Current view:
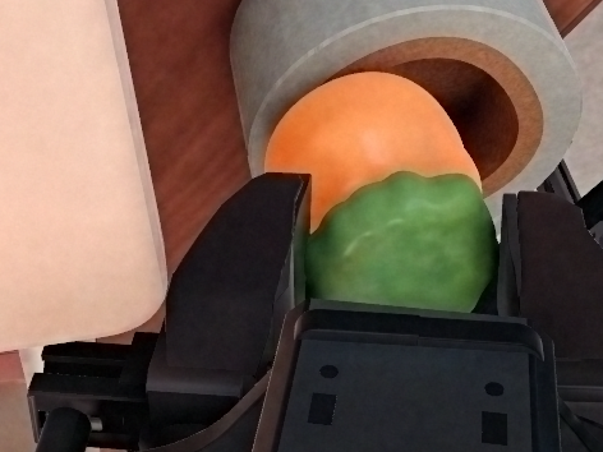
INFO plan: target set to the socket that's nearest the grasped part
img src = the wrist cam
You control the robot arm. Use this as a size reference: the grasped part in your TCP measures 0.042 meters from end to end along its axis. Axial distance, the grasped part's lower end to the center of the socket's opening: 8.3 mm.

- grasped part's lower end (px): [366, 165]
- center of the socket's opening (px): [416, 138]
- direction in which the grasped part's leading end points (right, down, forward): [-0.04, -0.34, 0.94]
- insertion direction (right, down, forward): [-0.11, -0.65, 0.75]
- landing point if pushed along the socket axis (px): [357, 134]

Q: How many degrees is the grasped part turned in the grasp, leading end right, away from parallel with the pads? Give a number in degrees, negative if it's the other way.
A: -10

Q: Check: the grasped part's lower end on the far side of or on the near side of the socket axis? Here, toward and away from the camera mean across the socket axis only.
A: near side

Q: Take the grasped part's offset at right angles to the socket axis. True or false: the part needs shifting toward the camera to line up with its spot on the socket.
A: False

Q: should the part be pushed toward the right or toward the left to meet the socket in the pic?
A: toward the right

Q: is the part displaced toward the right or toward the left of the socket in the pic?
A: toward the left

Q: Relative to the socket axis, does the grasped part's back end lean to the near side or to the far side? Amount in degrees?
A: 21° to the near side
